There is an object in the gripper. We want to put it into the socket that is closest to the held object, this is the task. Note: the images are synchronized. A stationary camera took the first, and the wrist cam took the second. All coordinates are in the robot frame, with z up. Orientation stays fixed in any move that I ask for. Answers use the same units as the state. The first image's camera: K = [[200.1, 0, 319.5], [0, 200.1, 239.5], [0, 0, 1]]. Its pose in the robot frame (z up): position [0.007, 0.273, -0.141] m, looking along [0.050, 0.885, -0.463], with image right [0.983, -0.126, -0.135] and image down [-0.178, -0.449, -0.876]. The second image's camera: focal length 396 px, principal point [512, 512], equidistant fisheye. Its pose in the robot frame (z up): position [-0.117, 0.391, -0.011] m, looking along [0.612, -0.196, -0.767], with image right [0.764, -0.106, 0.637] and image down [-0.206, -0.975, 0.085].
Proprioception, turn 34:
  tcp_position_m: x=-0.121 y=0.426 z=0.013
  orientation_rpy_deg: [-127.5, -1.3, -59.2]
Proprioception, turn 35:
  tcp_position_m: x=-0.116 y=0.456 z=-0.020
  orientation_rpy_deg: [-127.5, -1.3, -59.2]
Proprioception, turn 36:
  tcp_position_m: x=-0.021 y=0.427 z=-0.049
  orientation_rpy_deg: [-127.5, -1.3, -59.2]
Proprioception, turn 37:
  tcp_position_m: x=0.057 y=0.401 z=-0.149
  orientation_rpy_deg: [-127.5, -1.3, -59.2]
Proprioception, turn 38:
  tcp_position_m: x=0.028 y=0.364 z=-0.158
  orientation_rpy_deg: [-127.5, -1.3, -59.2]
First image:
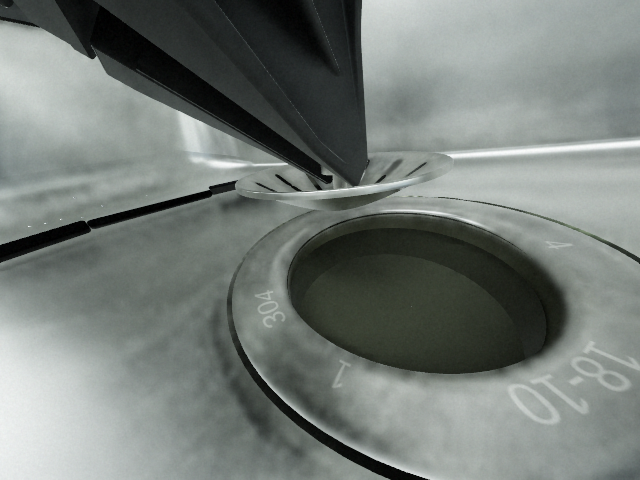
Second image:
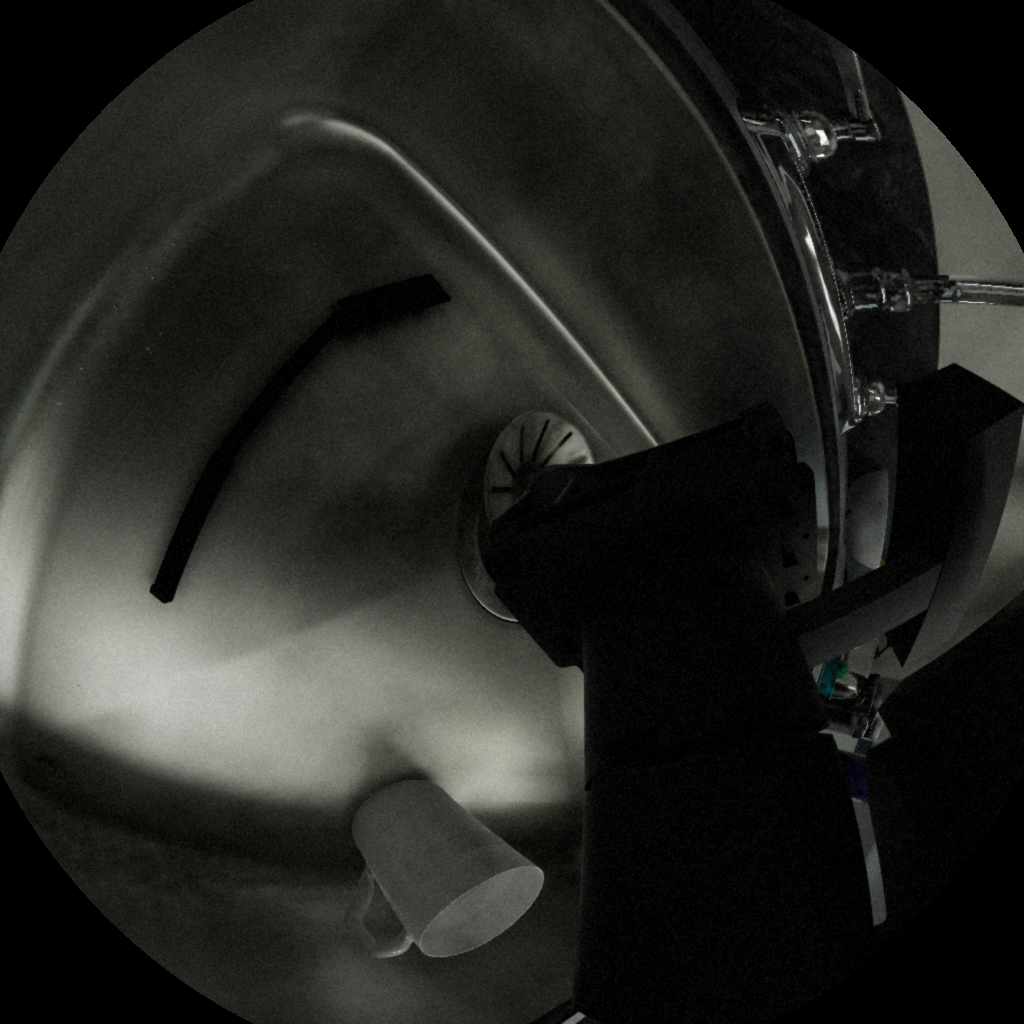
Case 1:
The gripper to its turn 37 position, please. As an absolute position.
x=0.057 y=0.401 z=-0.149
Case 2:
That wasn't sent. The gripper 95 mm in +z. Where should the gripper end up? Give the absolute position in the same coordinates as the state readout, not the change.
x=0.028 y=0.364 z=-0.063
